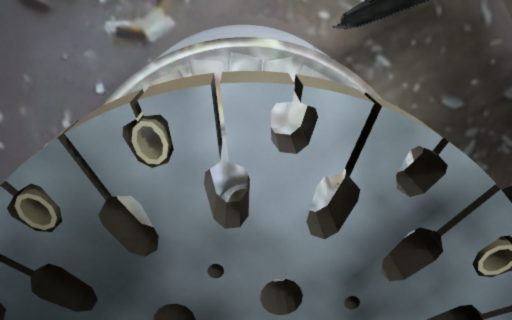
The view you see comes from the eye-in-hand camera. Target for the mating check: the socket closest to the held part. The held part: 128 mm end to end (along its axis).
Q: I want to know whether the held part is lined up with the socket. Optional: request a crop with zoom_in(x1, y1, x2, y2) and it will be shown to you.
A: zoom_in(180, 140, 350, 310)
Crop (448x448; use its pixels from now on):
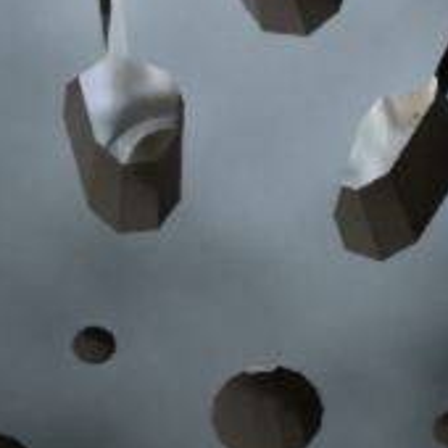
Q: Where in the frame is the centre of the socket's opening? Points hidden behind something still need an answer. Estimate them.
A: [173, 195]
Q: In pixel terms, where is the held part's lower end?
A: [171, 169]
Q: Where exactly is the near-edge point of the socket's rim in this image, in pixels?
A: [170, 113]
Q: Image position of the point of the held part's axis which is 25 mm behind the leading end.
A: [174, 252]
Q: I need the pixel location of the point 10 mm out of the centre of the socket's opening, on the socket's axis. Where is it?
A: [174, 224]
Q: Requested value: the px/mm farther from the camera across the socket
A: 6.3
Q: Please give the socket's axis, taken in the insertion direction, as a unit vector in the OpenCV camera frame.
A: [-0.03, -0.31, 0.95]
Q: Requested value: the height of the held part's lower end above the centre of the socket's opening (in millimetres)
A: 2.6
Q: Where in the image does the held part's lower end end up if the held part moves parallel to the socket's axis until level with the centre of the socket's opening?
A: [171, 162]
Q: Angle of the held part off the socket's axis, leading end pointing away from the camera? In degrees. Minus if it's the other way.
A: -1
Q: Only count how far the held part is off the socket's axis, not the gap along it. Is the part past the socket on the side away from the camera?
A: No
